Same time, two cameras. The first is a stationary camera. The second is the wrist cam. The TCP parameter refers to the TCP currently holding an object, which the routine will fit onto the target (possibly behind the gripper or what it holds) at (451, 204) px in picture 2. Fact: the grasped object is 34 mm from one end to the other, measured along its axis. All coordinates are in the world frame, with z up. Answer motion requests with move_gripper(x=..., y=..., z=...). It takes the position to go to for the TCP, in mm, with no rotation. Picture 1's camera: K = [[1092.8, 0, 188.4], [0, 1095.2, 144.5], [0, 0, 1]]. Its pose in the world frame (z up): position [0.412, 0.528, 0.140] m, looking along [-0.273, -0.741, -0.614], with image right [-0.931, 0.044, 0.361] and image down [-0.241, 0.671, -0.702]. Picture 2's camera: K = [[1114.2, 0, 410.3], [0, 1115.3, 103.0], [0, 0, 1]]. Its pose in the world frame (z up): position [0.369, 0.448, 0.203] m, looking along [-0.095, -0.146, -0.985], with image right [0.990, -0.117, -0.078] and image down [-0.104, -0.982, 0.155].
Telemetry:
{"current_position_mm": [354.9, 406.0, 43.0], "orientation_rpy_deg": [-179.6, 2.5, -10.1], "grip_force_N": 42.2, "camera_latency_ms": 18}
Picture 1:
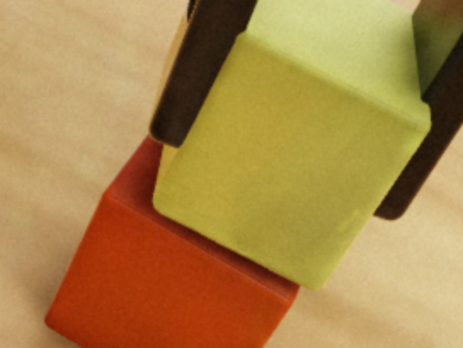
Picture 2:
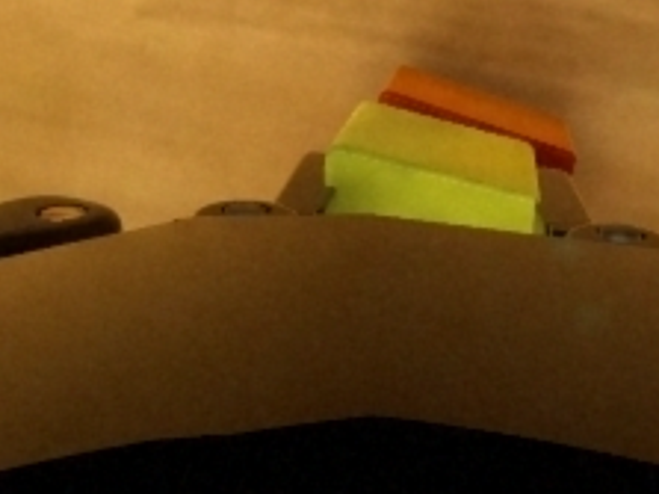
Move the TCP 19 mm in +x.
move_gripper(x=373.9, y=406.0, z=43.0)

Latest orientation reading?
[-179.6, 2.5, -10.1]
